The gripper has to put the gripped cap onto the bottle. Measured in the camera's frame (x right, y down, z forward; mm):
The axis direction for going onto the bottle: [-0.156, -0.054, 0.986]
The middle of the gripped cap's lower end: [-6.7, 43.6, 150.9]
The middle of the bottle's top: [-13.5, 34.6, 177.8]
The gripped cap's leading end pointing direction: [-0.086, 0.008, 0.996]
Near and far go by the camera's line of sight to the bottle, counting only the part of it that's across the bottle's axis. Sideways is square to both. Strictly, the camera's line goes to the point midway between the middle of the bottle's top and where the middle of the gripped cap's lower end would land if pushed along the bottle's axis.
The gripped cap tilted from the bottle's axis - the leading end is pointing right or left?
Right
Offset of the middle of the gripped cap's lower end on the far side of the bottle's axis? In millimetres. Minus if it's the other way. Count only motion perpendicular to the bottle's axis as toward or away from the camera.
7.9
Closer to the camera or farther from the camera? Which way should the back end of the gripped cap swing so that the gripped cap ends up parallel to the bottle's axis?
Farther
